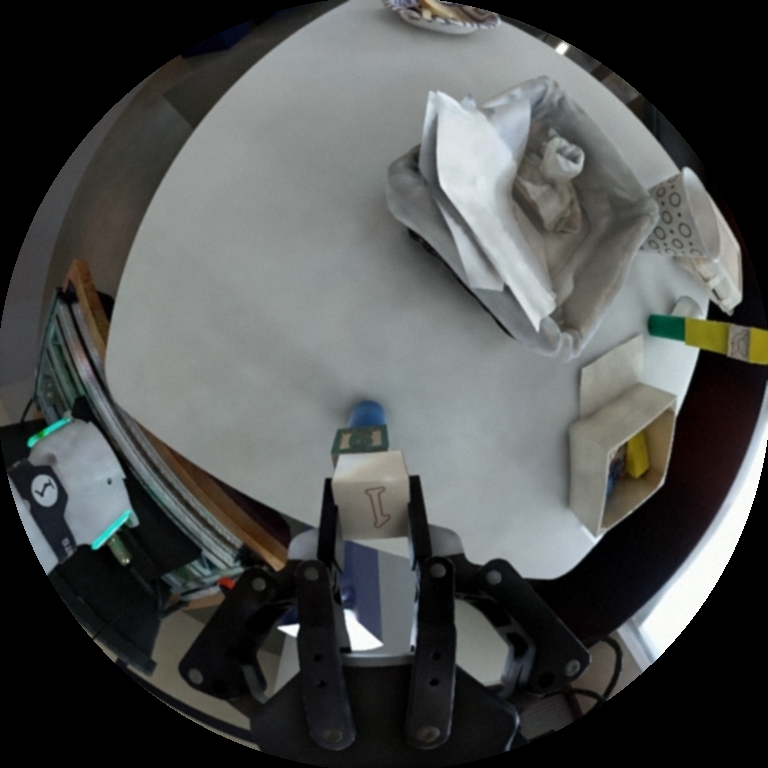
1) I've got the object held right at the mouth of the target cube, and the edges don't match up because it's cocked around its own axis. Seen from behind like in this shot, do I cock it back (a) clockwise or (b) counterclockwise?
b
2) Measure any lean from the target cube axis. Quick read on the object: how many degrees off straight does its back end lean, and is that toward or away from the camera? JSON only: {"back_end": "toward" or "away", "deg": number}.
{"back_end": "toward", "deg": 6}
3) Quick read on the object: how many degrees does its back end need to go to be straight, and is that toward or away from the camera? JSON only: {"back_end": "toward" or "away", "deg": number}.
{"back_end": "away", "deg": 6}
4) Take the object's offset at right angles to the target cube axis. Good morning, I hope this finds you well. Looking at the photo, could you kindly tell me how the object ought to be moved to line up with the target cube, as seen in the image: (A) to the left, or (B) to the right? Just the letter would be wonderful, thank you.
A
